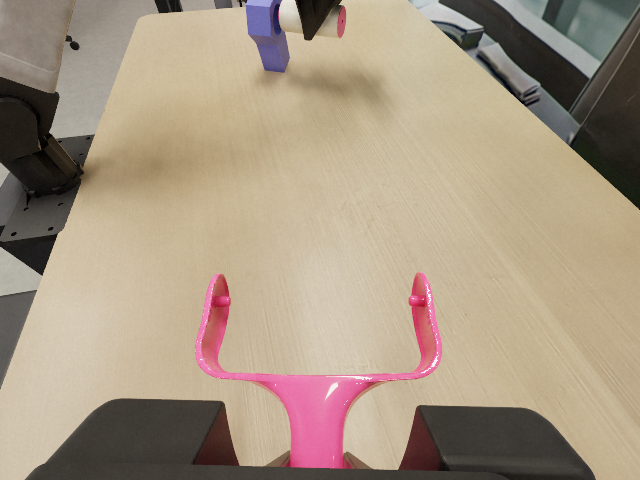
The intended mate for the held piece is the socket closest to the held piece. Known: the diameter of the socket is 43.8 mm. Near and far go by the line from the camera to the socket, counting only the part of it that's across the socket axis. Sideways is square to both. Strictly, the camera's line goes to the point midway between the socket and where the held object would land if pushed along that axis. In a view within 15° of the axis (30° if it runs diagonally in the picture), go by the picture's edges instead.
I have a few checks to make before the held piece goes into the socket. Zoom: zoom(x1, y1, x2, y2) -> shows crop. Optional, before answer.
zoom(260, 0, 360, 100)
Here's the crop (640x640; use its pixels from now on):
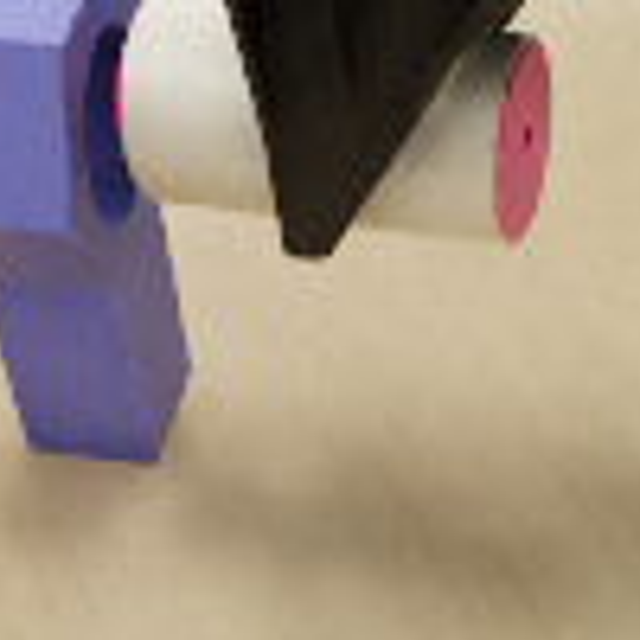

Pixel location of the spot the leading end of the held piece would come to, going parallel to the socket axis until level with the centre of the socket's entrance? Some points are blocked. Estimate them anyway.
(113, 96)

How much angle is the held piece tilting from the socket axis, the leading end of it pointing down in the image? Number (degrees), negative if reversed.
-1

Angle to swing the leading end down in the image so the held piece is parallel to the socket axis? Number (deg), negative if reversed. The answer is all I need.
+1

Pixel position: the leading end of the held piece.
(153, 100)

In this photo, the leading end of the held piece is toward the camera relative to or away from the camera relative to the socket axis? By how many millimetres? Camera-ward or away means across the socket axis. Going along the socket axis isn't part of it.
Can't tell exactly from this view: probably between 14.0 mm toward and 6.0 mm away. I'd look again from closer, or from another side.

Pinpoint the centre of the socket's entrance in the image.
(115, 128)

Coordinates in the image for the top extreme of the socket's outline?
(115, 22)

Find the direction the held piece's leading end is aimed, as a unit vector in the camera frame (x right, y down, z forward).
[-0.93, -0.27, 0.23]

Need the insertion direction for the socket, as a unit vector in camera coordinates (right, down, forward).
[-0.97, -0.20, 0.16]

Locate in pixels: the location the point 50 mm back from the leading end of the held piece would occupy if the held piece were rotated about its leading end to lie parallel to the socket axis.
(341, 118)

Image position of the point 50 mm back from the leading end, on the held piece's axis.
(334, 121)

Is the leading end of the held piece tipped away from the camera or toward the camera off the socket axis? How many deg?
away, 6°

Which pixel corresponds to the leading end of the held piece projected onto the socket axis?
(155, 132)
